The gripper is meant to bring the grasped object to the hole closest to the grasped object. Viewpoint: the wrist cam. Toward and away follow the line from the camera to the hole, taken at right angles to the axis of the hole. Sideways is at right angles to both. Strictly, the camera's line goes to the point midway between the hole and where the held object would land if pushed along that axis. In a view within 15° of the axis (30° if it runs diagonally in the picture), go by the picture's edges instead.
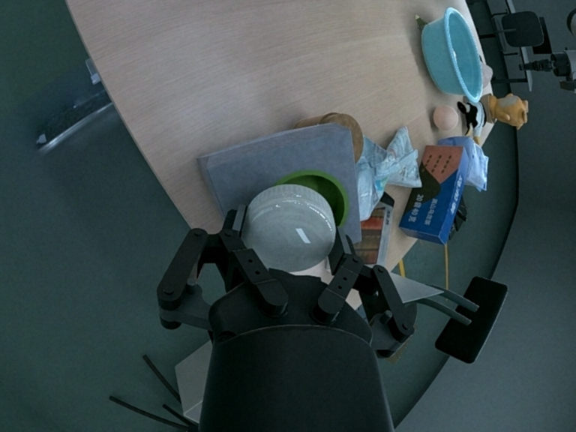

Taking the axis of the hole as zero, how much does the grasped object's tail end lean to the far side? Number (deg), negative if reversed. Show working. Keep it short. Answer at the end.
Leading end at (289,222)
20 mm back along its center line: (289,238)
If it were straight, that would be at (294,236)
The difference has a component of 0.1 px to the far side
At about 1.1 px/mm, that's 0.1 / 1.1 = 0.1 mm
Its tail end leans asin(0.1 / 20) = 0° that way
Answer: 0

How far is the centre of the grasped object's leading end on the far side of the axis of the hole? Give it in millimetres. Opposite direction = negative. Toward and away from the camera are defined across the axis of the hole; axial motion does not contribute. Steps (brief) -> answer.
Leading end at (289,222), hole at (305,214)
Gap along the axis ≈ 19.9 mm
Pushed straight in, it lands at (284,211)
Its miss has a component of 12.1 px to the near side
Scale that way ≈ 0.98 px/mm
Offset = 12.1 / 0.98 = 12.3 mm
Answer: -12.3

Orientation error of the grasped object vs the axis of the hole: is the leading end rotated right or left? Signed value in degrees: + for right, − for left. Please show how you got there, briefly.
Leading end at (289,222)
20 mm back along its center line: (289,238)
If it were straight, that would be at (294,236)
The difference has a component of 6.3 px left
At about 1.36 px/mm, that's 6.3 / 1.36 = 4.6 mm
Its tail end leans asin(4.6 / 20) = 13° that way, so its leading end points right
Answer: 13
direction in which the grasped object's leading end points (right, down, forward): [0.01, -0.57, 0.82]
